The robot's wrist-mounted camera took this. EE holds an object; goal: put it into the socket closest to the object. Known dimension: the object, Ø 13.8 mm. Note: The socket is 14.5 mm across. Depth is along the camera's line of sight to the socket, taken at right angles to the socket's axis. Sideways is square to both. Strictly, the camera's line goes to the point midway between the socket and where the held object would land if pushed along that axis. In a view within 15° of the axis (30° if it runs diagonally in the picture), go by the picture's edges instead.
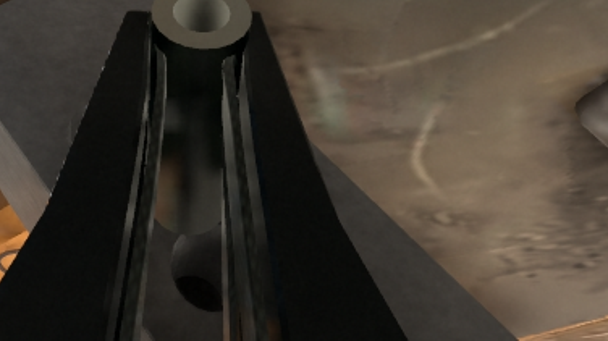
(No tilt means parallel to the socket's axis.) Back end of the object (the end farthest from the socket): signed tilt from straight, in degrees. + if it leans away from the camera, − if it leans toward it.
5°
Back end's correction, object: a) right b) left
a
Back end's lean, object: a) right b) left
b
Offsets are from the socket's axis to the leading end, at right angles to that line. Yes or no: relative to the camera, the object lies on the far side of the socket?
Yes
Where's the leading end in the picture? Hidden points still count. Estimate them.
[187, 195]
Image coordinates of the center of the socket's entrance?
[210, 265]
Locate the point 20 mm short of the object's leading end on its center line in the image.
[193, 117]
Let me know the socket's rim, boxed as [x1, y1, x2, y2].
[171, 222, 250, 311]
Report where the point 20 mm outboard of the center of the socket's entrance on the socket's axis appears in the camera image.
[229, 214]
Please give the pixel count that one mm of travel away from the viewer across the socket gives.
5.9
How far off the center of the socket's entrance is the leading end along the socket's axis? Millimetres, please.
14 mm
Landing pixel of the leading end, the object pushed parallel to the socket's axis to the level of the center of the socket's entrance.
[177, 231]
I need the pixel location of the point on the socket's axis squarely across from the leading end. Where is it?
[224, 229]
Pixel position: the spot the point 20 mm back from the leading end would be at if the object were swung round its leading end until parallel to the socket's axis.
[205, 133]
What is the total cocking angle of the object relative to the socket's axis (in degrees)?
9
